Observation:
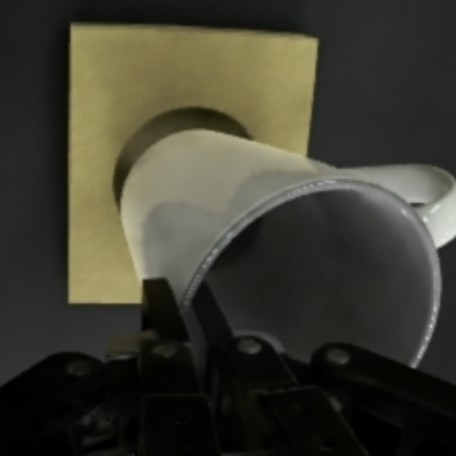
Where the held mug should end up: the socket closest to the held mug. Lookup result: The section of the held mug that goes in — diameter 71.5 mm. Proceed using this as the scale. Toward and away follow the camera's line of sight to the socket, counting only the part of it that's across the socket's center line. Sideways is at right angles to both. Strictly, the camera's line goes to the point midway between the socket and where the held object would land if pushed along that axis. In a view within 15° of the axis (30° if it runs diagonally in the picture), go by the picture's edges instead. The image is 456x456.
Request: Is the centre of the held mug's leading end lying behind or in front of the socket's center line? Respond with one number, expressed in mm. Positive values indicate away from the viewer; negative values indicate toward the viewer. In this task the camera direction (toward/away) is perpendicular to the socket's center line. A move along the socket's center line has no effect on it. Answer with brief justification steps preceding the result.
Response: Leading end at (194, 203), socket at (191, 183)
Gap along the axis ≈ 9.6 mm
Pushed straight in, it lands at (190, 196)
Its miss has a component of 10.8 px away from the viewer
Scale that way ≈ 1.98 px/mm
Offset = 10.8 / 1.98 = 5.5 mm
Answer: 5.5

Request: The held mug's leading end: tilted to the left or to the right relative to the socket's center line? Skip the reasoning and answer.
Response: left

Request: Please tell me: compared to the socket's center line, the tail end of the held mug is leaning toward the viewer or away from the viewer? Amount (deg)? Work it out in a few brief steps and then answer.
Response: If it were straight, the held mug would be seen about 23° from end-on
It's seen about 22° from end-on
Its tail end leans 23 - 22 = 1° toward the viewer, so its leading end points away from the viewer
Answer: toward, 1 degree

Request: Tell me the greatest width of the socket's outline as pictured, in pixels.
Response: 155 px

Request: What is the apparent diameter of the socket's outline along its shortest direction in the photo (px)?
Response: 144 px

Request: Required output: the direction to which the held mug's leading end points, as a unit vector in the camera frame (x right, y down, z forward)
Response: [-0.11, -0.31, 0.95]

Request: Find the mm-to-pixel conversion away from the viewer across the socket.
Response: 2.0

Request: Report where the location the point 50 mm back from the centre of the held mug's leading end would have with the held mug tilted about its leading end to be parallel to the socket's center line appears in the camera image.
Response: (217, 248)

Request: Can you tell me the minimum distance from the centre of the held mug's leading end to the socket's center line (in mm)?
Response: 6.2 mm
